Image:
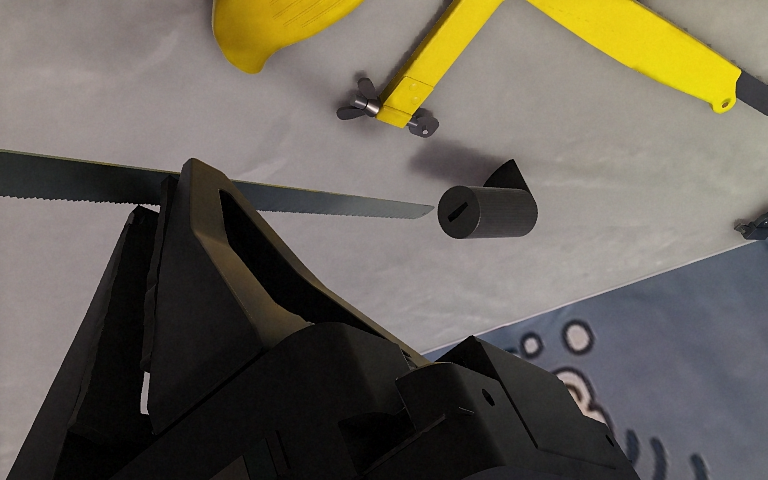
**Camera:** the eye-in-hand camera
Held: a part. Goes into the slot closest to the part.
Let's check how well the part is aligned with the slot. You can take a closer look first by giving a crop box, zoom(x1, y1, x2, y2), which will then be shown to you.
zoom(320, 110, 490, 280)
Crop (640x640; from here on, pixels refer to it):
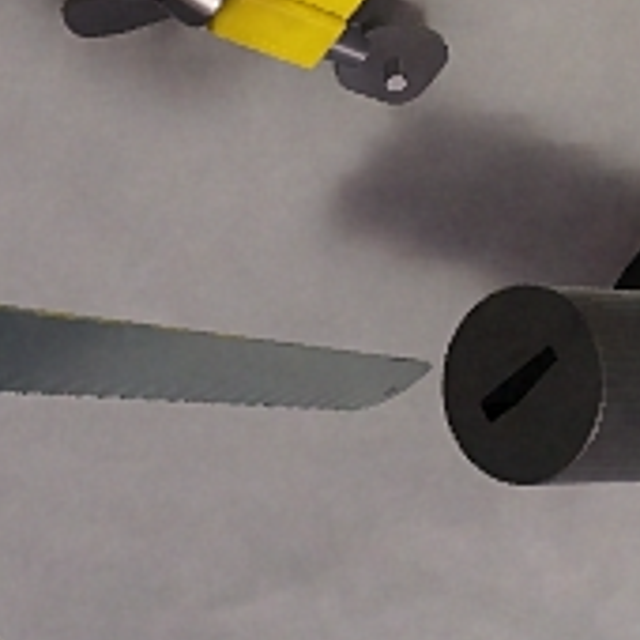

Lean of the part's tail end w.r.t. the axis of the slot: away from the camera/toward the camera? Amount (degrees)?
22 deg toward

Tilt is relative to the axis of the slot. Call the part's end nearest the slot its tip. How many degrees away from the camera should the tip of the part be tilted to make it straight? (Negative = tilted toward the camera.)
-22°

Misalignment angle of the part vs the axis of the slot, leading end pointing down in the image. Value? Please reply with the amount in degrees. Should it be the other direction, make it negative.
1

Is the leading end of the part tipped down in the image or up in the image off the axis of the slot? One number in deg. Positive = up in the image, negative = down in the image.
-1

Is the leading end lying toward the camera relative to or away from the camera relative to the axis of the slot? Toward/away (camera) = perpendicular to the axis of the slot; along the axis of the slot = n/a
Toward

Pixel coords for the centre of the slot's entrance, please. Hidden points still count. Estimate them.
(520, 385)

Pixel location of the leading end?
(404, 387)

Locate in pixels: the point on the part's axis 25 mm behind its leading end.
(345, 382)

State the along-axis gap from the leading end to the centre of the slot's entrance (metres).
0.0290

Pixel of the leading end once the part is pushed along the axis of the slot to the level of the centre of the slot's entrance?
(536, 389)

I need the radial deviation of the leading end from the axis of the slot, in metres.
0.0029
